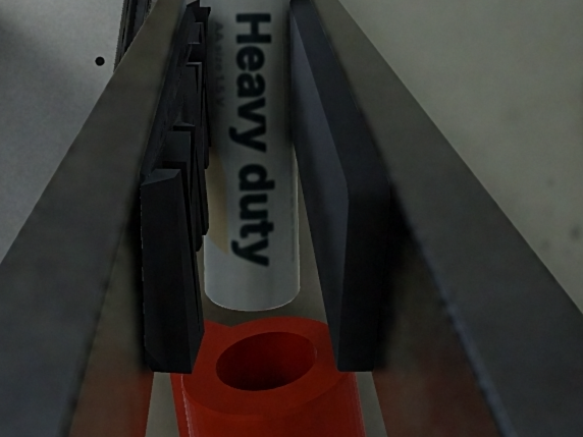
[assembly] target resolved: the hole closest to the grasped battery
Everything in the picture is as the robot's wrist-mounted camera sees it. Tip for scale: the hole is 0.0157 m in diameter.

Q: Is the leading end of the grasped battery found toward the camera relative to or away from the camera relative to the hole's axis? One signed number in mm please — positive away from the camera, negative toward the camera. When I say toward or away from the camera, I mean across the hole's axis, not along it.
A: -2.7
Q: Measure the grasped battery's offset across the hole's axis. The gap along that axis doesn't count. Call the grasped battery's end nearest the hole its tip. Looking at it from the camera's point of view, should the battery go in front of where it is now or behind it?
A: behind
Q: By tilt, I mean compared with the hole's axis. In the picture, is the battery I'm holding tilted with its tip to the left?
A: Yes
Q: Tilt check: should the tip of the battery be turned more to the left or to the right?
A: right
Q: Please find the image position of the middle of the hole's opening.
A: [266, 358]
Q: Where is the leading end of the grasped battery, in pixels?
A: [252, 293]
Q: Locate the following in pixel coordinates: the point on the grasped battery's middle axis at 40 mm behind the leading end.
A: [246, 26]
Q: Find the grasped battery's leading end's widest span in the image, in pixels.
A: 95 px
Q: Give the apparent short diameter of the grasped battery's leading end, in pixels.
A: 39 px
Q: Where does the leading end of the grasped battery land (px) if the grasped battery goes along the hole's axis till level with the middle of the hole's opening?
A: [264, 369]
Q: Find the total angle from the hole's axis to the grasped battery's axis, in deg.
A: 8.1 deg
